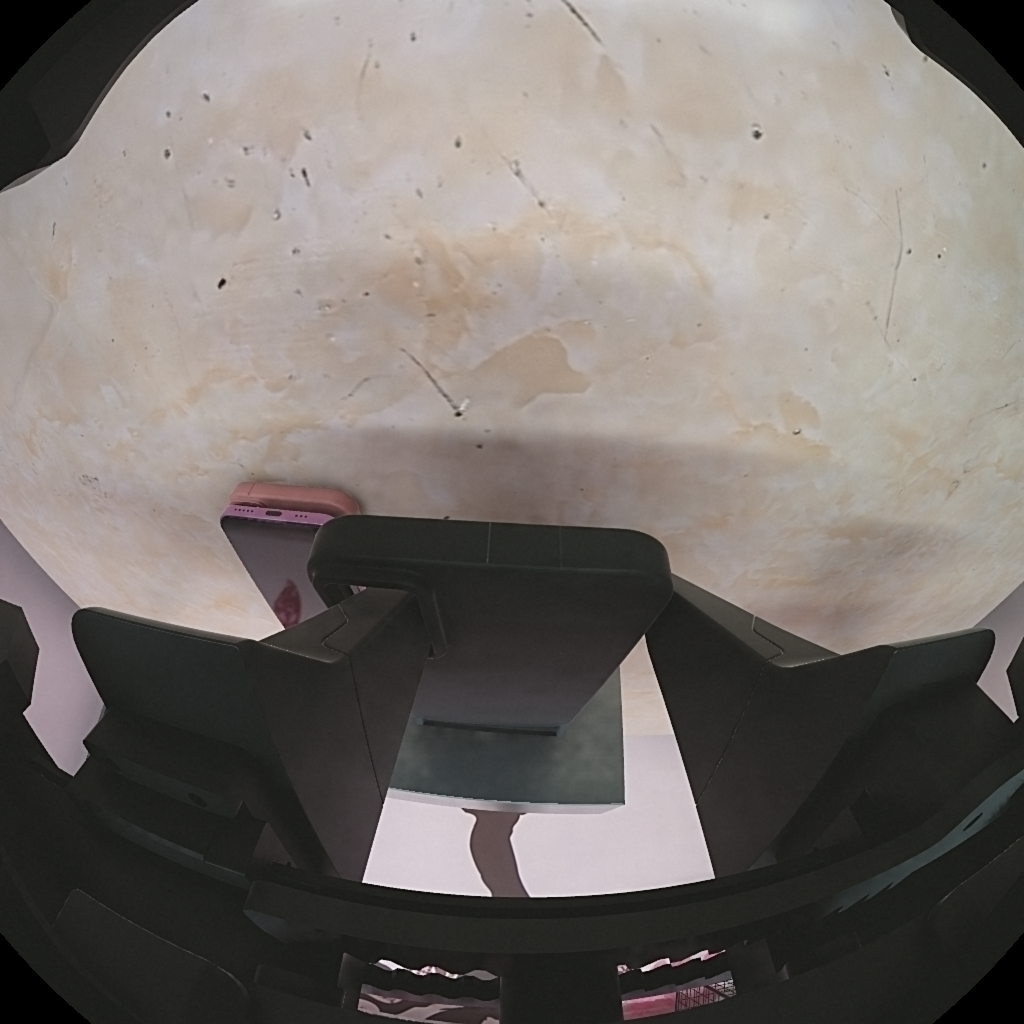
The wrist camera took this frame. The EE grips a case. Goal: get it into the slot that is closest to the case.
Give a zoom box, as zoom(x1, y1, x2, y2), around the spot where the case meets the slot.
zoom(290, 420, 700, 830)
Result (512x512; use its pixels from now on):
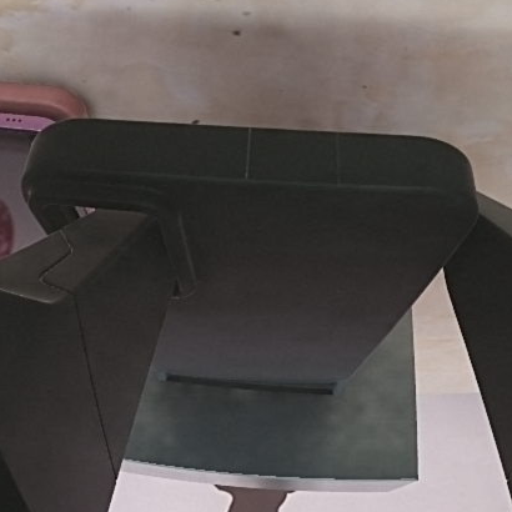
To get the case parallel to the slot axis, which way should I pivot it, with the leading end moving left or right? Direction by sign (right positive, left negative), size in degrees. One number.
-1
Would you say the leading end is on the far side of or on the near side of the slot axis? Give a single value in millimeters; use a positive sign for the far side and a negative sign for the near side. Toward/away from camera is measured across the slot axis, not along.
-0.5
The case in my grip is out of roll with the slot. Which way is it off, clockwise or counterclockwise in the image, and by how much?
Counterclockwise, by 2°.
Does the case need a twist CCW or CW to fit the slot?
It needs a 2° twist CW.
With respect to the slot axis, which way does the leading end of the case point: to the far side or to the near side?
far side
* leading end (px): (249, 368)
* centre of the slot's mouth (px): (249, 375)
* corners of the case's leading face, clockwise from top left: (170, 349), (329, 357), (329, 383), (167, 374)
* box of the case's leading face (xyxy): [167, 349, 329, 383]
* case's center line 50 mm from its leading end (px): (248, 335)
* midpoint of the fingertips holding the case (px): (302, 205)
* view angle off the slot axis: 16°
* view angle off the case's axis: 11°
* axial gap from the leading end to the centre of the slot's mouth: 11.7 mm
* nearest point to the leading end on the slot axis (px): (249, 366)
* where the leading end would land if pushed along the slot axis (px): (249, 376)
